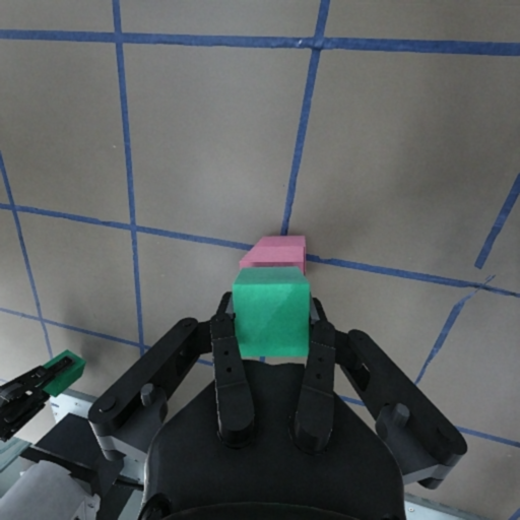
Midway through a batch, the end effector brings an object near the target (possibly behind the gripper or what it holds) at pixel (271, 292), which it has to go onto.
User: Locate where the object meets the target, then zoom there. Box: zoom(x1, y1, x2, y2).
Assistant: zoom(190, 230, 330, 370)
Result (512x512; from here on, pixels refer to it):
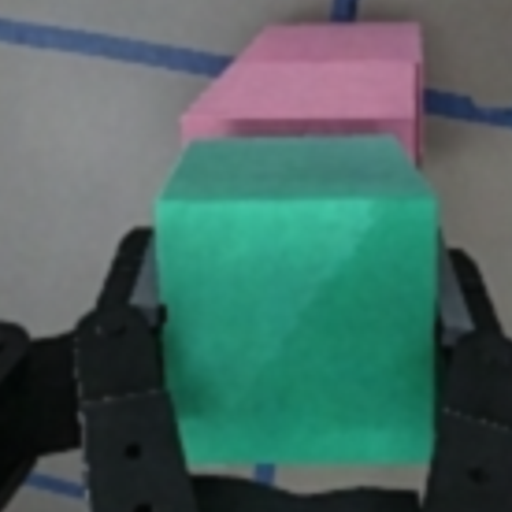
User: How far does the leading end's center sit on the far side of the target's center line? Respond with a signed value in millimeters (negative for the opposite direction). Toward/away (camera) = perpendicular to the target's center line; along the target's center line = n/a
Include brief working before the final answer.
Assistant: Leading end at [293, 238], target at [298, 229]
Gap along the axis ≈ 10.8 mm
Pushed straight on, it lands at [300, 219]
Its miss has a component of 10.2 px to the near side
Scale that way ≈ 3.57 px/mm
Offset = 10.2 / 3.57 = 2.9 mm
So: -2.9
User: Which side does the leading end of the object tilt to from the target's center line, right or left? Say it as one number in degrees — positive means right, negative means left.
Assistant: -7
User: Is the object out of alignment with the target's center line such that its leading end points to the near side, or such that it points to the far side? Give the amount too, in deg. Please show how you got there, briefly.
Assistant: Leading end at [293, 238]
30 mm back along its center line: [295, 291]
If it were straight, that would be at [272, 307]
The difference has a component of 21.1 px to the near side
At about 4.33 px/mm, that's 21.1 / 4.33 = 4.9 mm
Its rear end leans asin(4.9 / 30) = 9° that way, so its leading end points to the far side
So: far side, 9°
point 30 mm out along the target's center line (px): [279, 291]
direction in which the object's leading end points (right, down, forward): [0.04, -0.18, 0.98]
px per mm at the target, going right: 4.0
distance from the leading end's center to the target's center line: 2.9 mm
